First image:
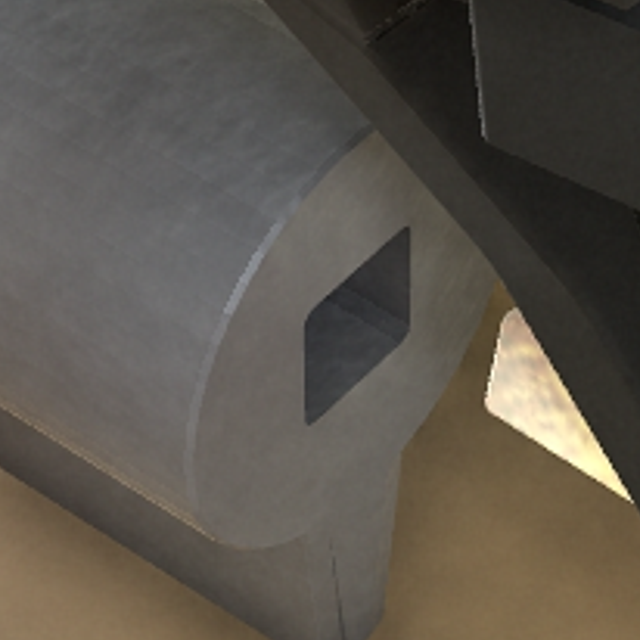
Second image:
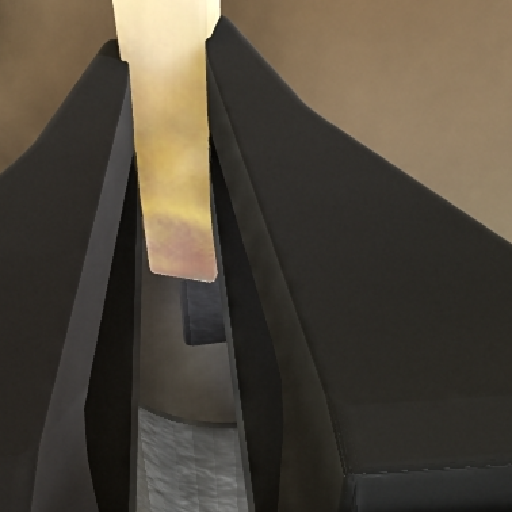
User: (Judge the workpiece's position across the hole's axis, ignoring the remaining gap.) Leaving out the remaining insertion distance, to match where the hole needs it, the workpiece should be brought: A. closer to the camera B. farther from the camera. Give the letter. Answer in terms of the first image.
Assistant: A
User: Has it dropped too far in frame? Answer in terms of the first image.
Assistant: No
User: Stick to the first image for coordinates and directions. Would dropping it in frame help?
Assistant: Yes
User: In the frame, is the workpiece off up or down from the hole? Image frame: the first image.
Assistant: up
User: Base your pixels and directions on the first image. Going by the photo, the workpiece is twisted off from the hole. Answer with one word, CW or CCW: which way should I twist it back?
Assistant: CCW
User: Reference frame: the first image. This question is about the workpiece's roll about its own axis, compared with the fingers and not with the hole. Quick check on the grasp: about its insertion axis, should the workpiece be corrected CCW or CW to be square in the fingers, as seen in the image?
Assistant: CCW
